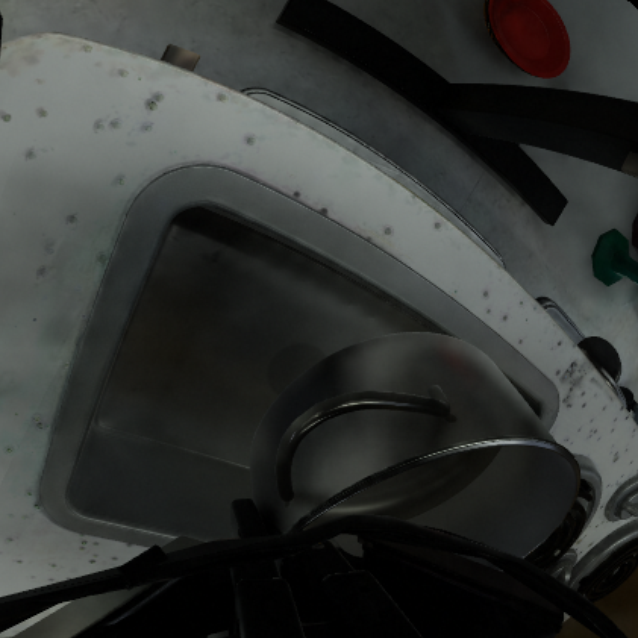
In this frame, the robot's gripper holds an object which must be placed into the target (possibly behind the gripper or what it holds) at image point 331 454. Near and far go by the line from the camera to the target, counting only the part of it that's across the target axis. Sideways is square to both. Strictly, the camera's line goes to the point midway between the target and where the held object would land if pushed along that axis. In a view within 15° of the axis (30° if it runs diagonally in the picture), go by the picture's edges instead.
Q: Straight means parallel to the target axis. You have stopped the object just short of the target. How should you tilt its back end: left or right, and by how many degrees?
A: Right, 6°

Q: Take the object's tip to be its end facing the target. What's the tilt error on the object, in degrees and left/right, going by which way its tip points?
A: 6° right

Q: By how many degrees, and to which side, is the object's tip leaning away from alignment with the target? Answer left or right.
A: 6 degrees, right

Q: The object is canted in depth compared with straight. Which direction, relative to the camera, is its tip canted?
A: Toward the camera

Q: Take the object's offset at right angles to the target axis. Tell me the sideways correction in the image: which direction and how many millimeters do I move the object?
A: Left, 24.4 mm

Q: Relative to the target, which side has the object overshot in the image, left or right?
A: Right

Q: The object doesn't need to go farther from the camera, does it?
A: Yes, it does.

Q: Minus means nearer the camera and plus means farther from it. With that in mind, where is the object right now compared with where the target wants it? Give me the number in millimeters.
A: -14.4 mm
